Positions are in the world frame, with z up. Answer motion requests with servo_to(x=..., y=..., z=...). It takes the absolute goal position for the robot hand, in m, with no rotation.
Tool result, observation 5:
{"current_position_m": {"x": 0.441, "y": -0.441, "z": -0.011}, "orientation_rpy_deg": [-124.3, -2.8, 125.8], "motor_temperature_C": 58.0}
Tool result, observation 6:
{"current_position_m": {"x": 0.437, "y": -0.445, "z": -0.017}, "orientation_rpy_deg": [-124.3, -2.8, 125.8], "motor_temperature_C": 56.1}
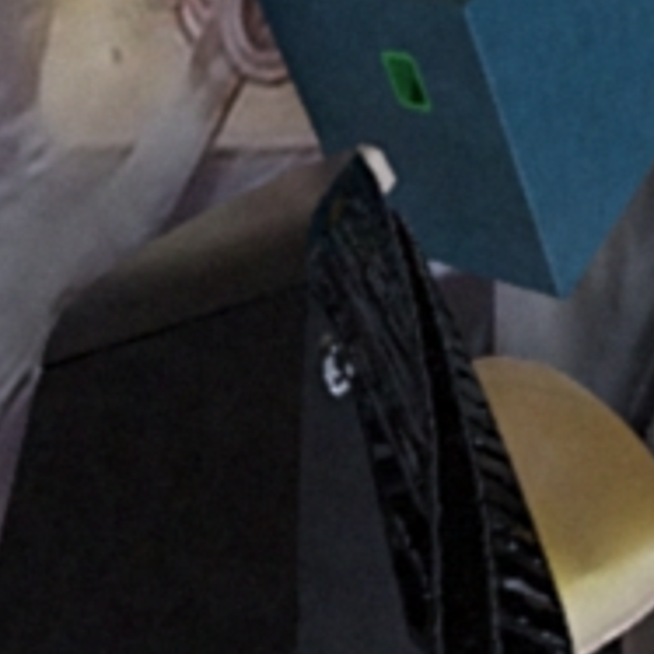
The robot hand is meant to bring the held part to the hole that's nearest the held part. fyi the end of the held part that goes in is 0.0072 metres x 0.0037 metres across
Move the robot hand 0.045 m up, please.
servo_to(x=0.437, y=-0.445, z=0.028)

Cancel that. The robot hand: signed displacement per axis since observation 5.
{"x": -0.004, "y": -0.004, "z": -0.006}
